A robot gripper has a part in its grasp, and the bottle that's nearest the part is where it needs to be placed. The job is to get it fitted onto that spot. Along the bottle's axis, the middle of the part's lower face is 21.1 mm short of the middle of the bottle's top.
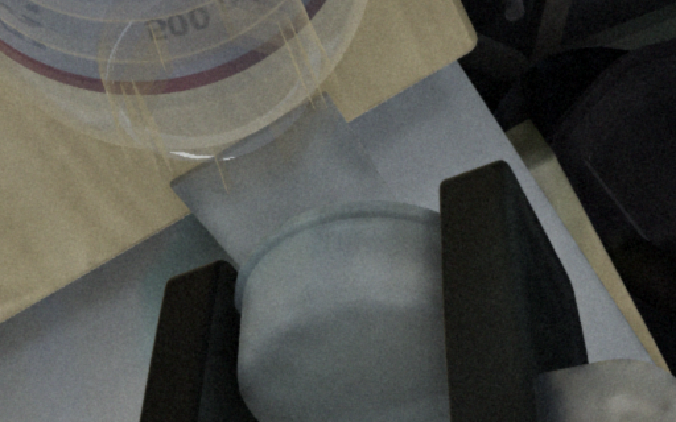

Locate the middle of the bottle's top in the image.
(233, 119)
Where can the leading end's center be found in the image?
(371, 299)
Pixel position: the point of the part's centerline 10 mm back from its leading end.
(371, 372)
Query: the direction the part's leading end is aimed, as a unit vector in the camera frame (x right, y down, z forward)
[-0.01, -0.69, 0.72]
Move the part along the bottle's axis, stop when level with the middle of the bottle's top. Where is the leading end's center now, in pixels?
(318, 177)
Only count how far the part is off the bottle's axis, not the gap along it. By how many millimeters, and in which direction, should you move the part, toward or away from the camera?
13 mm toward the camera
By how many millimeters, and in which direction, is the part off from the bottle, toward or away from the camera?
13 mm away from the camera
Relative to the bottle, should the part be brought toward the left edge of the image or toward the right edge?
It should be brought toward the left edge.
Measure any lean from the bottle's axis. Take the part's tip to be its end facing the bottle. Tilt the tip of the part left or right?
Left
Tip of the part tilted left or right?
Right
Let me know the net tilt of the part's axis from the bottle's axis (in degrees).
17.9°
